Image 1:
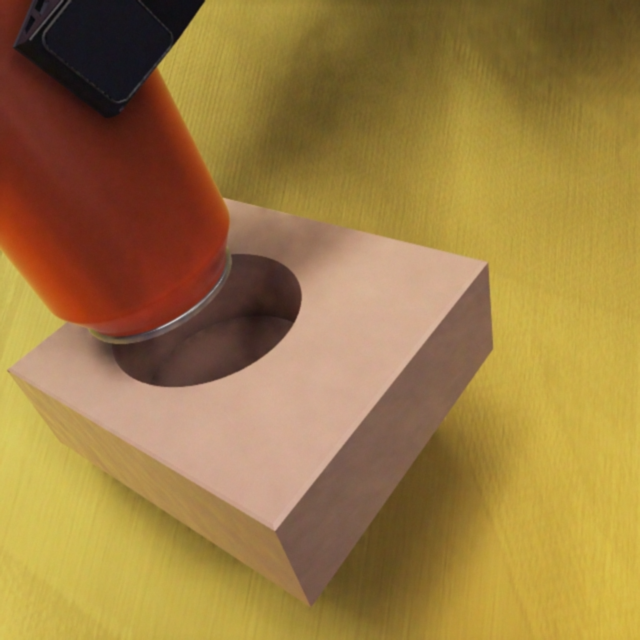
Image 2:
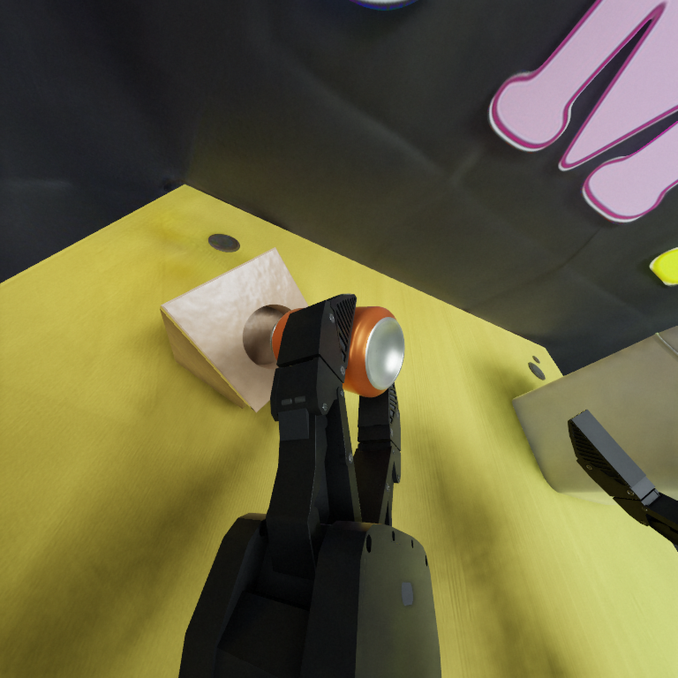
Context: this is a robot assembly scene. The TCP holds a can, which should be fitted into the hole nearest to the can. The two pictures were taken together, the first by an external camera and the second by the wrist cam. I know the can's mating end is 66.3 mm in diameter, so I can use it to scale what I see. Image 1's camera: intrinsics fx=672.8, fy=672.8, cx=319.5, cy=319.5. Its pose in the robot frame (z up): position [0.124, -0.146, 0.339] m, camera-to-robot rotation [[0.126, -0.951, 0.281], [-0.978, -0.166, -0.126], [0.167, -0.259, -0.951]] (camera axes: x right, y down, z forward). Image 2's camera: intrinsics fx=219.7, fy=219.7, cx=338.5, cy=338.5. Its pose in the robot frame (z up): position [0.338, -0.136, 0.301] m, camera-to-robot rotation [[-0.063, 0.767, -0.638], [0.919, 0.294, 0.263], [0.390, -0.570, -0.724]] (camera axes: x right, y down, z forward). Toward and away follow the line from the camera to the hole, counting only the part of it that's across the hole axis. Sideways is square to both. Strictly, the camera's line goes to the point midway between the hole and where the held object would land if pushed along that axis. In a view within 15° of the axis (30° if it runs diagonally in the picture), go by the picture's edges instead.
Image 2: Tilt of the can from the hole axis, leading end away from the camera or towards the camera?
Towards
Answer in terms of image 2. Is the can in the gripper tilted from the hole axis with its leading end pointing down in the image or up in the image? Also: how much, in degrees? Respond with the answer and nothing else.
1° up
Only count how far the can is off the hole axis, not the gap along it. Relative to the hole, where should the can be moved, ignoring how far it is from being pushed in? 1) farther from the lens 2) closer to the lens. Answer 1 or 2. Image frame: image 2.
2
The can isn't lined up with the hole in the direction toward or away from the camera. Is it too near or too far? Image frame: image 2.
Too far
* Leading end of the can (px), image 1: x=159, y=287
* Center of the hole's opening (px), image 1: x=206, y=313
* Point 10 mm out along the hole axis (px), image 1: x=197, y=292
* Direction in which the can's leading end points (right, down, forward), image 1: [0.32, 0.71, 0.63]
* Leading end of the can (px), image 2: x=292, y=339
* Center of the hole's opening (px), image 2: x=276, y=337
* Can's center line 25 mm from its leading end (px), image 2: x=307, y=342
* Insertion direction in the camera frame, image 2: [-0.64, -0.06, 0.76]
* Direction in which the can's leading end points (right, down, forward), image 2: [-0.72, -0.08, 0.68]
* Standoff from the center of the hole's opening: 16 mm
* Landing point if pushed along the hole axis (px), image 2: x=286, y=338
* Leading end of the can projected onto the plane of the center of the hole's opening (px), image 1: x=175, y=321
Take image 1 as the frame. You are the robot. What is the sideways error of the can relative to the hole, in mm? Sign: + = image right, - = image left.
-11 mm
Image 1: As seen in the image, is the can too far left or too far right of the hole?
Too far left
